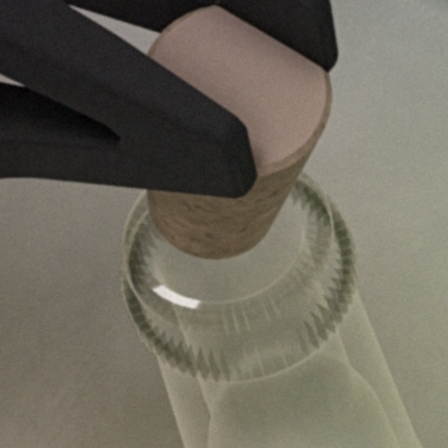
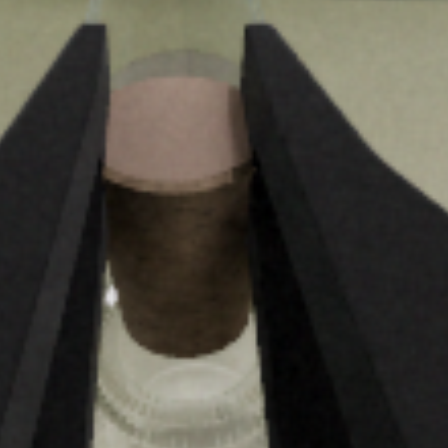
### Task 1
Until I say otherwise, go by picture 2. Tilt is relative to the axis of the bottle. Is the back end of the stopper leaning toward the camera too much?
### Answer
No
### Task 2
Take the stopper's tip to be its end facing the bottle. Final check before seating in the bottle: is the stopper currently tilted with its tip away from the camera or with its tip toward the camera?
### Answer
It is tilted with its tip 19.8° toward the camera.
